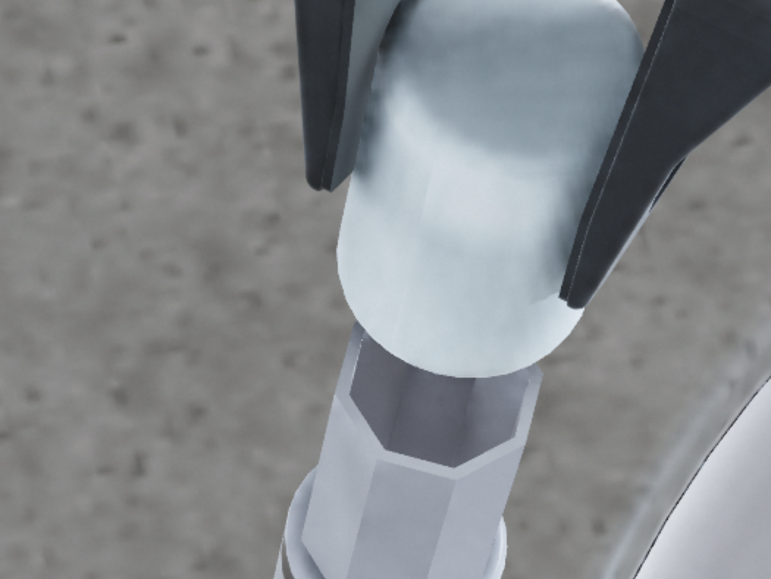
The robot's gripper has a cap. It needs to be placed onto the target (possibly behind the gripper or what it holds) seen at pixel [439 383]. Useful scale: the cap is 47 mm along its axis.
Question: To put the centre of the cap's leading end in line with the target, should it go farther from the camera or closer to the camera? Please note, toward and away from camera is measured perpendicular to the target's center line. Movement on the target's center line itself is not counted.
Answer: closer
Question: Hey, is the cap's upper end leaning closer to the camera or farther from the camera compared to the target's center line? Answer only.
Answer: farther
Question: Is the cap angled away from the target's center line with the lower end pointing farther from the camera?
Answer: no
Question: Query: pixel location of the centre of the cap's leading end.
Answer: [461, 274]
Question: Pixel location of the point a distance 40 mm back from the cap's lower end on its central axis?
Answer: [509, 90]
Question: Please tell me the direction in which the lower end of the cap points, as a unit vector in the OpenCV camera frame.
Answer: [-0.18, 0.47, 0.86]
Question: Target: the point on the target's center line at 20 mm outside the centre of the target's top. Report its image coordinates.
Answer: [460, 308]
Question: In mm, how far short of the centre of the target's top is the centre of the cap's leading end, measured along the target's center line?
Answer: 4.4 mm
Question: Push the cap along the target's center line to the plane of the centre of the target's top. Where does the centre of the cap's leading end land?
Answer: [457, 290]
